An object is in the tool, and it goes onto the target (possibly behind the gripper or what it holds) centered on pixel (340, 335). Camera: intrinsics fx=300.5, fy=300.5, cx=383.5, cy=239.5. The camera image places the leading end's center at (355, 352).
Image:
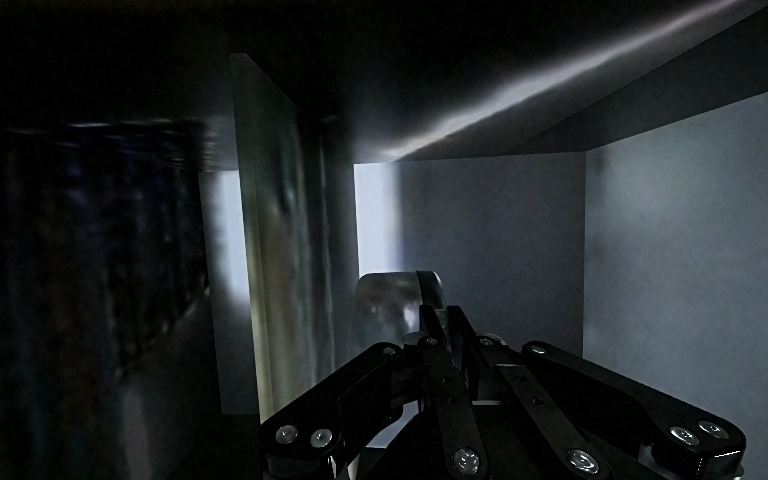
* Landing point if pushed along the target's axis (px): (340, 352)
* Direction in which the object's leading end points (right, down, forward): [-1.00, -0.01, -0.02]
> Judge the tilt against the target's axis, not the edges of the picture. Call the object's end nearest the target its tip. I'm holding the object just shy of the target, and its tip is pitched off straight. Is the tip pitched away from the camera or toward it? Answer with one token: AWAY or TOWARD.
TOWARD
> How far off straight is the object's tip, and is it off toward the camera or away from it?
5°, toward the camera
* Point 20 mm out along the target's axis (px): (366, 334)
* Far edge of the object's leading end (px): (359, 350)
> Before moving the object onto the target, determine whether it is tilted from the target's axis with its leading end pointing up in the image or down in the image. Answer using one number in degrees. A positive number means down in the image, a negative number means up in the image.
-1
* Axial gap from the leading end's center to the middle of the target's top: 11.7 mm
